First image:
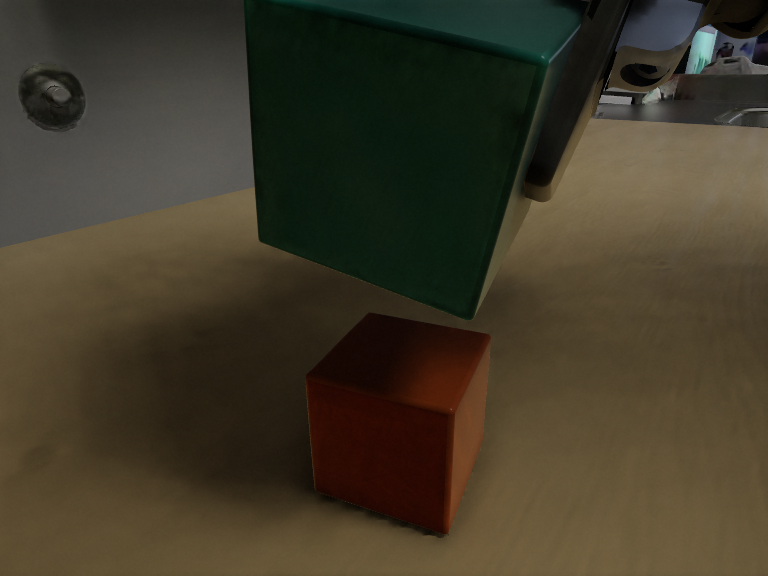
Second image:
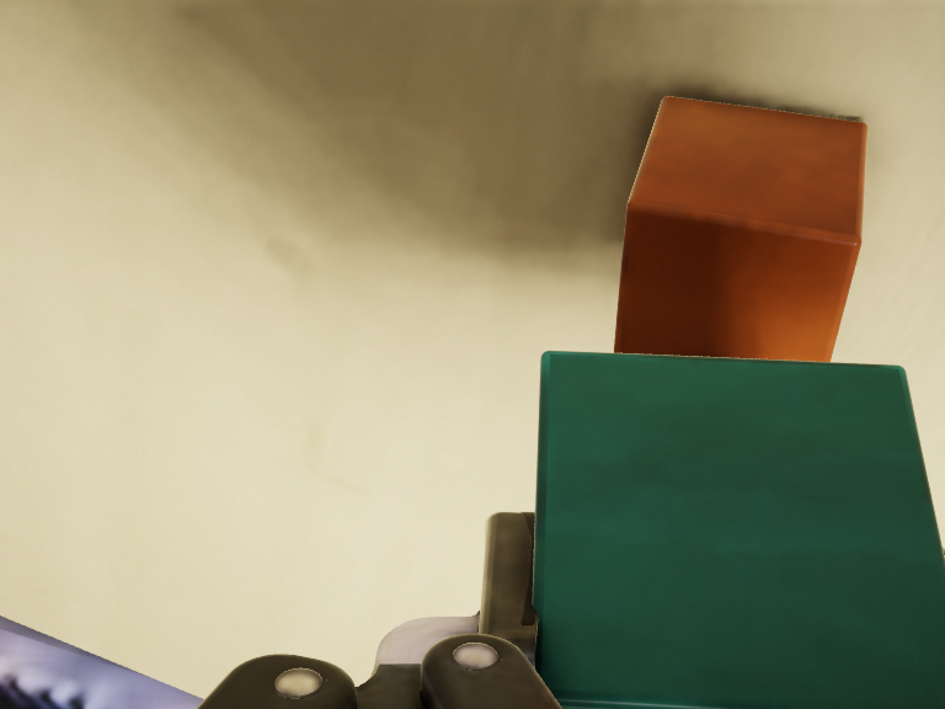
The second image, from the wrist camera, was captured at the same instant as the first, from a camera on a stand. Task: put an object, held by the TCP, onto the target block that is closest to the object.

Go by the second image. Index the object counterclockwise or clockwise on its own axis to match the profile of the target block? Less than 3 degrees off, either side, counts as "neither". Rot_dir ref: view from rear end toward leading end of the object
neither

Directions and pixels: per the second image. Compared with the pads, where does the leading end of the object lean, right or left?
Right

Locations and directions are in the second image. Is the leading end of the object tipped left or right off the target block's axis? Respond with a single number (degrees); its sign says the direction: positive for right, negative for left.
-12

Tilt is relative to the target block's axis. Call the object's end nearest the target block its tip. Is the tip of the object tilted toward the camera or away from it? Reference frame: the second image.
toward

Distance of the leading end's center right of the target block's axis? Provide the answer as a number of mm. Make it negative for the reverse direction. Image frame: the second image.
0
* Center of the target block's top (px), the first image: (403, 352)
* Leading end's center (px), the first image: (403, 227)
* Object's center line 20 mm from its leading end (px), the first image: (414, 150)
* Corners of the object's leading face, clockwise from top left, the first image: (255, 243), (358, 161), (529, 214), (470, 325)
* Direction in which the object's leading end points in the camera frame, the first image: [-0.09, 0.77, 0.63]
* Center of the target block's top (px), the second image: (726, 311)
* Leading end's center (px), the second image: (698, 446)
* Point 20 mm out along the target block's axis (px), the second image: (711, 386)
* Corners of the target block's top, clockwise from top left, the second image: (625, 202), (866, 240), (818, 411), (608, 371)
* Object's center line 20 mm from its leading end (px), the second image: (705, 563)
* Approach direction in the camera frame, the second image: [0.28, -0.65, 0.71]
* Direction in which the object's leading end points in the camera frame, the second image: [0.07, -0.81, 0.59]
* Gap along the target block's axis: 35 mm
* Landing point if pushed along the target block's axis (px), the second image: (726, 309)
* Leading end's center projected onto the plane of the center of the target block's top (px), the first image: (404, 351)
